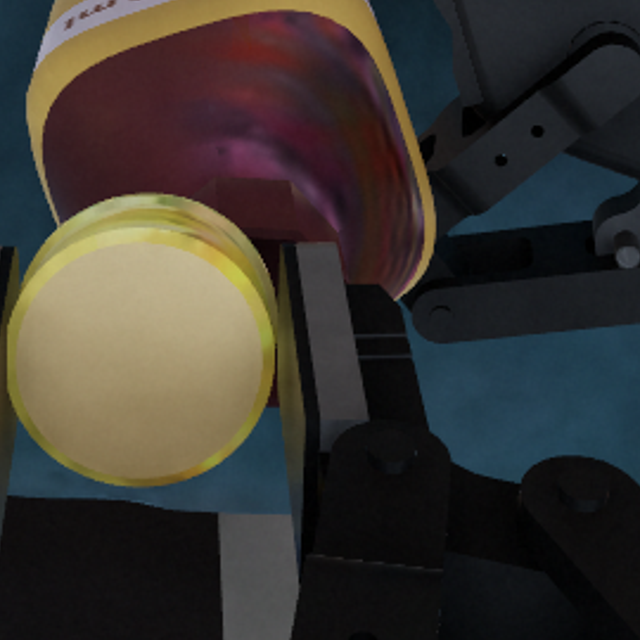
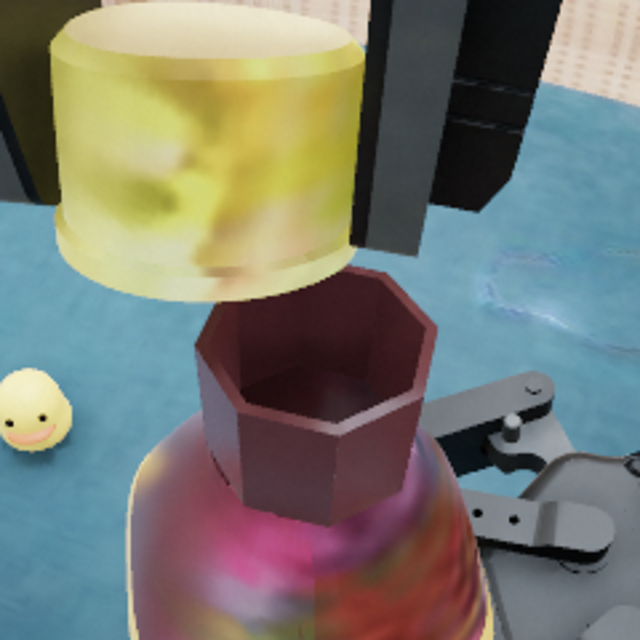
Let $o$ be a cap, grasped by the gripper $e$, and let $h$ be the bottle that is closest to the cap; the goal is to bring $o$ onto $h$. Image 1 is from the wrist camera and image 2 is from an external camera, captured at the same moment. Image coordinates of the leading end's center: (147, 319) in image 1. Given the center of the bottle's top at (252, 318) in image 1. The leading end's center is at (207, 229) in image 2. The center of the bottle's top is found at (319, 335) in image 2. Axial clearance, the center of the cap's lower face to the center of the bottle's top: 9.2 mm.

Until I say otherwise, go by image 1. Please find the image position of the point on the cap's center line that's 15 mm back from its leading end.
(145, 345)
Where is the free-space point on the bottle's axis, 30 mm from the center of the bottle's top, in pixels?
(262, 426)
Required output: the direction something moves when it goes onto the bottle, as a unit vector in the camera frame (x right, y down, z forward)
[-0.05, -0.23, 0.97]
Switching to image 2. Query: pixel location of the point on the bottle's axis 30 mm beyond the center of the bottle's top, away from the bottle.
(334, 93)
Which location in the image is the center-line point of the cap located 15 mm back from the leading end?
(209, 99)
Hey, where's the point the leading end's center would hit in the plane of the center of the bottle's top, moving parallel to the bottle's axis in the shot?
(211, 291)
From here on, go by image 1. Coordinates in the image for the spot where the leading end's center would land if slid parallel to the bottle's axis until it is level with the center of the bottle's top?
(148, 289)
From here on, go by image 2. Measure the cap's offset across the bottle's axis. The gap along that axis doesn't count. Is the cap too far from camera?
Yes
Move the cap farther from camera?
No
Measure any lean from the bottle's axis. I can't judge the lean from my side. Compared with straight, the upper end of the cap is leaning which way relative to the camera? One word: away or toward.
away
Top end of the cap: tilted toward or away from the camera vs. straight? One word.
away
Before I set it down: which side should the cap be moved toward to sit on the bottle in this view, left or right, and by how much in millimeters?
Right, 12.3 millimeters
